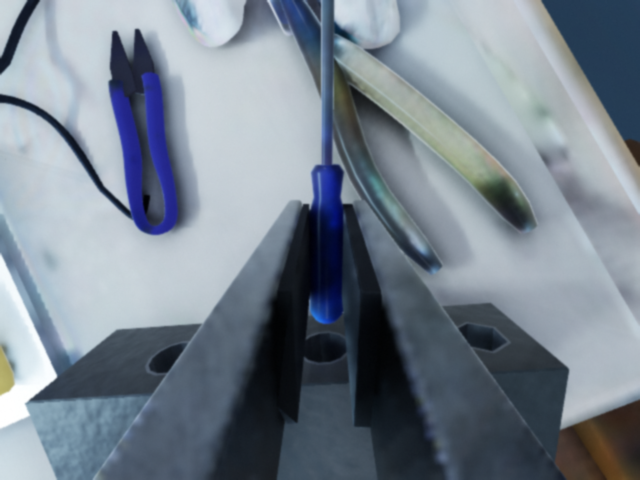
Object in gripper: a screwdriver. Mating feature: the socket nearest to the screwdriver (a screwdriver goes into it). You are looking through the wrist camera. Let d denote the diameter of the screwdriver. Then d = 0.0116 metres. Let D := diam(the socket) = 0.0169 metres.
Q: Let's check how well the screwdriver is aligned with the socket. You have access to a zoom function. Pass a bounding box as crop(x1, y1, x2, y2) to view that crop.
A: crop(230, 170, 480, 420)
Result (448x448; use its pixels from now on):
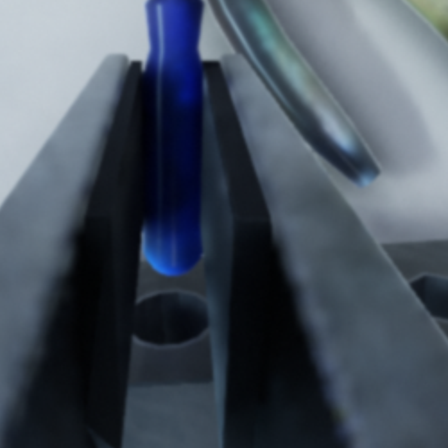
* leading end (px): (173,262)
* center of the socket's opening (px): (169,316)
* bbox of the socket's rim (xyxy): [126, 292, 212, 344]
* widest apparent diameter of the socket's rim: 86 px
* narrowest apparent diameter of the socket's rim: 52 px
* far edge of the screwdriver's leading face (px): (171,248)
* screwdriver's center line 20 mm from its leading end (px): (173,166)
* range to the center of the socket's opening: 10.8 cm
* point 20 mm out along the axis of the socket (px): (160,223)
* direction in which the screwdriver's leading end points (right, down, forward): [0.00, 0.94, 0.33]
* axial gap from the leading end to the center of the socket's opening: 11.9 mm
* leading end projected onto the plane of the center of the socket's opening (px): (178,317)
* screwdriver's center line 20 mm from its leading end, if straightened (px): (164,163)
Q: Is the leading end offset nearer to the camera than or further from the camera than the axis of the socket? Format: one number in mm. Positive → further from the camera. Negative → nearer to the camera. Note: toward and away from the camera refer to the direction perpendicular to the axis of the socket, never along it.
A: -0.7
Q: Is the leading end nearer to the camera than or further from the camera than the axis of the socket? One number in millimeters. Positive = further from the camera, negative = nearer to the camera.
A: -0.7
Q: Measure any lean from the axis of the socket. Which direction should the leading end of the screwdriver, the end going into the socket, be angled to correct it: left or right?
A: right
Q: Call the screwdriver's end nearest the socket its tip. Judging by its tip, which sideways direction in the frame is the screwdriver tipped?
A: Left
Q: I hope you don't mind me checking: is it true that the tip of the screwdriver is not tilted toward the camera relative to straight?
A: Yes
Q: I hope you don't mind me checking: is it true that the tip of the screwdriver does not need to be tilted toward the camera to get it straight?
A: No
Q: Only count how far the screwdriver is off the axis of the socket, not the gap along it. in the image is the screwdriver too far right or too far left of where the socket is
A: too far right
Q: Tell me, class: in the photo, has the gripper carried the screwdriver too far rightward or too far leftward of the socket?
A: It has carried it too far rightward.
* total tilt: 6.7°
